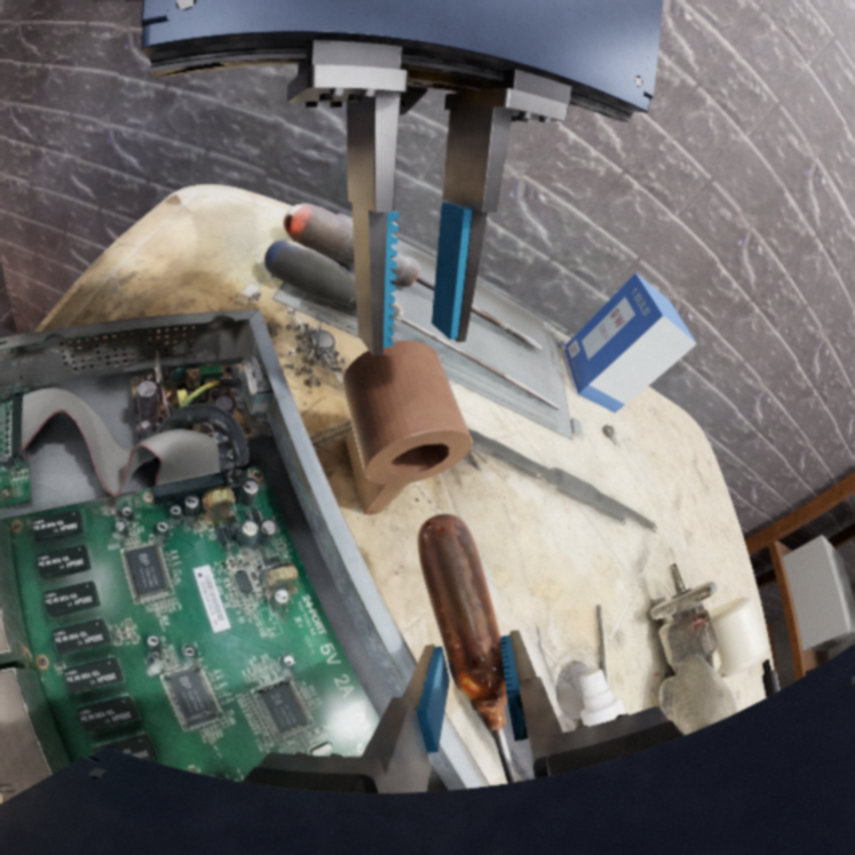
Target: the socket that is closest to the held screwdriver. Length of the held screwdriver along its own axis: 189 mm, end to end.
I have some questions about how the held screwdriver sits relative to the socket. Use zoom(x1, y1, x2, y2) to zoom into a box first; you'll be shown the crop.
zoom(300, 350, 670, 720)
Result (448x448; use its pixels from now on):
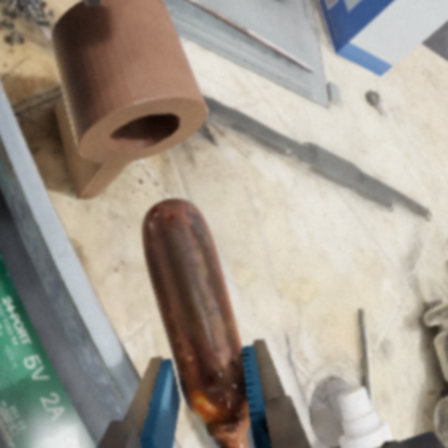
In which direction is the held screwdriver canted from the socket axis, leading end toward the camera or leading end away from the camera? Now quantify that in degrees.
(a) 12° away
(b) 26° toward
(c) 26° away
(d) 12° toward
a
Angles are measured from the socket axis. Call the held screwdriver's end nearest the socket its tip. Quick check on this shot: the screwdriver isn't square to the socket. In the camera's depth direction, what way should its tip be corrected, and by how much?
Toward the camera, 12°
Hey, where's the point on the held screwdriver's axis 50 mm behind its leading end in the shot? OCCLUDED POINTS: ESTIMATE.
(202, 336)
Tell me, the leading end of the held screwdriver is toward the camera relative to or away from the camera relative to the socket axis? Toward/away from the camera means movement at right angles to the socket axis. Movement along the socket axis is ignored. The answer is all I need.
away
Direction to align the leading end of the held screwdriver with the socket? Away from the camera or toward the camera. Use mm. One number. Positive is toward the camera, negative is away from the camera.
5.2
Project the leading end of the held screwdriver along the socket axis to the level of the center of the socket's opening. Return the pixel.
(144, 139)
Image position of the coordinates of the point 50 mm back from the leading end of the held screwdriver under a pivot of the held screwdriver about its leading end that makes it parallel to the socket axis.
(210, 337)
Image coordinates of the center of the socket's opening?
(143, 133)
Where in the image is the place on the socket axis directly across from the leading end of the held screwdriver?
(166, 201)
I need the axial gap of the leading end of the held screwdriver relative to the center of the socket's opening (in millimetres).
27.2 mm
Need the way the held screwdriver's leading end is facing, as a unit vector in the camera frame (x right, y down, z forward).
[-0.22, -0.74, 0.64]
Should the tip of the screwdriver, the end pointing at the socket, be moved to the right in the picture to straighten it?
No
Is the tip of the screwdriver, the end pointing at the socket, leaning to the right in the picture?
Yes
